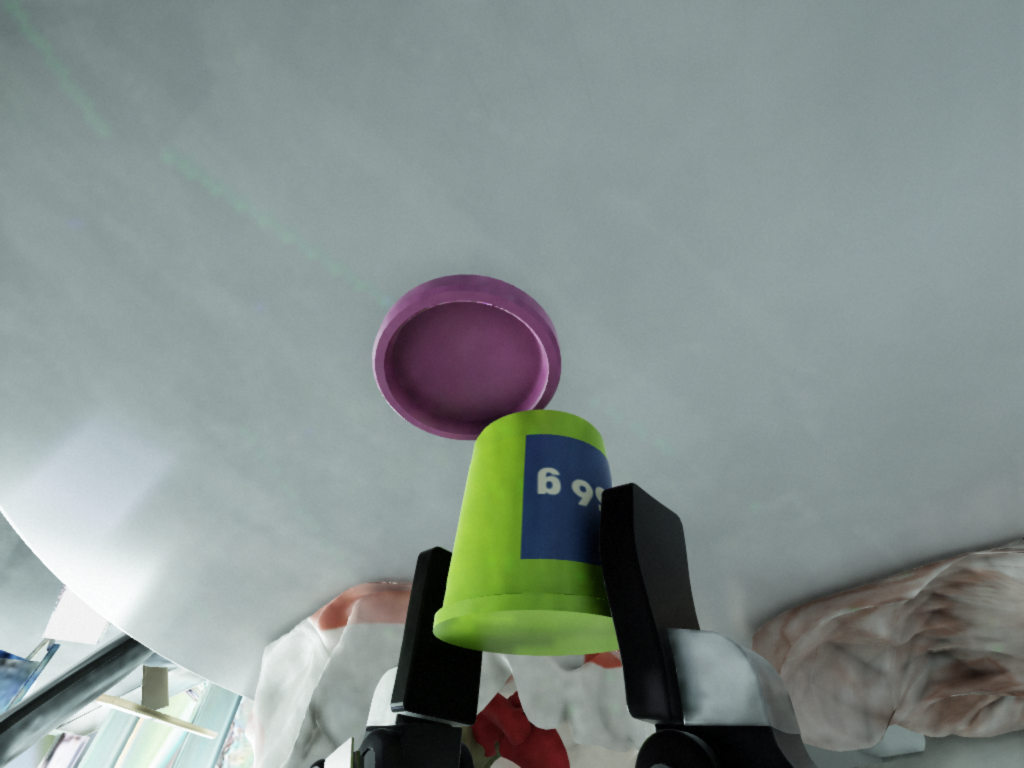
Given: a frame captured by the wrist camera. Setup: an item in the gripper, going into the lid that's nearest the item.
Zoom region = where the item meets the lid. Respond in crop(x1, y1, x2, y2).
crop(280, 250, 750, 720)
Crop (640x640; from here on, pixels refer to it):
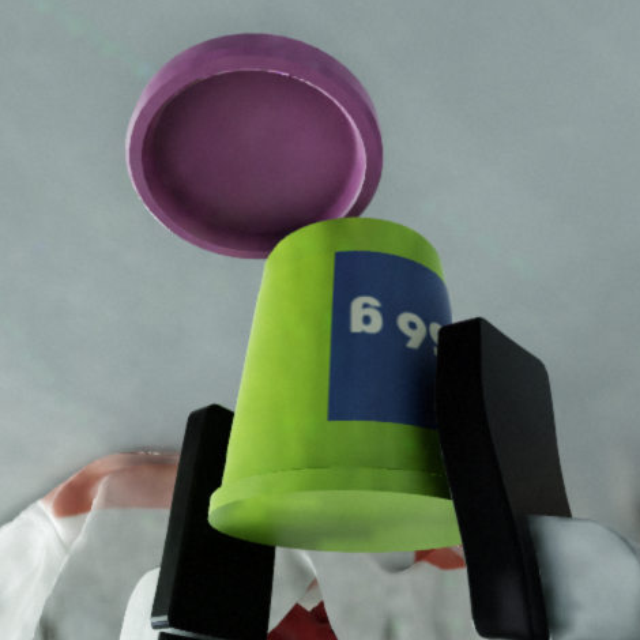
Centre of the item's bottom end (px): (351, 269)
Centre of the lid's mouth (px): (253, 171)
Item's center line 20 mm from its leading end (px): (352, 363)
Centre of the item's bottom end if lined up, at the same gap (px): (250, 188)
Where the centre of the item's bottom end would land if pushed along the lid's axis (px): (351, 252)

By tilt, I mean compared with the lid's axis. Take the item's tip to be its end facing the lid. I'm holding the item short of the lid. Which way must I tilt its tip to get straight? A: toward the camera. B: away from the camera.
B

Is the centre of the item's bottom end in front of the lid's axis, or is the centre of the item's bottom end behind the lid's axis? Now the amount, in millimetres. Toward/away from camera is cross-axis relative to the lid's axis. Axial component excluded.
20.9 mm behind
